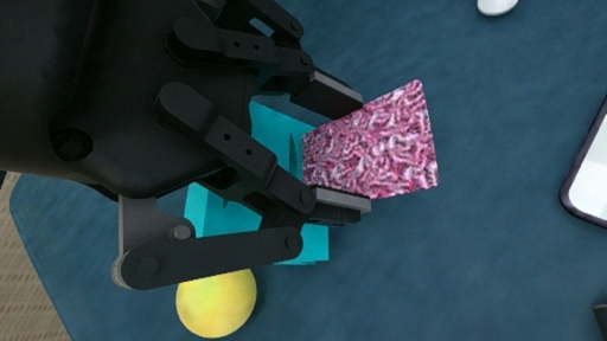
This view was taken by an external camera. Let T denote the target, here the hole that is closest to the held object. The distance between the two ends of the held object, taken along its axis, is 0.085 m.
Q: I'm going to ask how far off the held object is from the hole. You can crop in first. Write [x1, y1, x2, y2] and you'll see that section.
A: [250, 100, 470, 320]
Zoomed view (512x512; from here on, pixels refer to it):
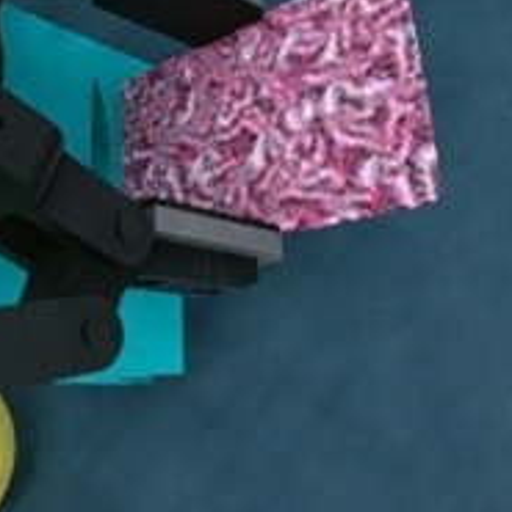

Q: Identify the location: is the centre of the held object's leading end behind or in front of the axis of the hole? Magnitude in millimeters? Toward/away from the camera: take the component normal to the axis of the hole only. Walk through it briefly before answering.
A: Leading end at (120, 173), hole at (101, 175)
Gap along the axis ≈ 2.9 mm
Pushed straight in, it lands at (114, 175)
Its miss has a component of 11.6 px away from the viewer
Scale that way ≈ 2.66 px/mm
Offset = 11.6 / 2.66 = 4.4 mm
=> 4.4 mm behind

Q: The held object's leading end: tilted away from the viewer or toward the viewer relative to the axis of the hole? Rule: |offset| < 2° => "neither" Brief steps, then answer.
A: If it were straight, the held object would be seen about 43° from end-on
It's seen about 48° from end-on
Its back end leans 48 - 43 = 5° away from the viewer, so its leading end points toward the viewer
=> toward
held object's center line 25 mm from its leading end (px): (188, 149)
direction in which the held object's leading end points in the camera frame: [-0.70, 0.25, 0.67]
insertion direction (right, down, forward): [-0.63, 0.28, 0.73]
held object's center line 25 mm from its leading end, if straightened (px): (182, 146)
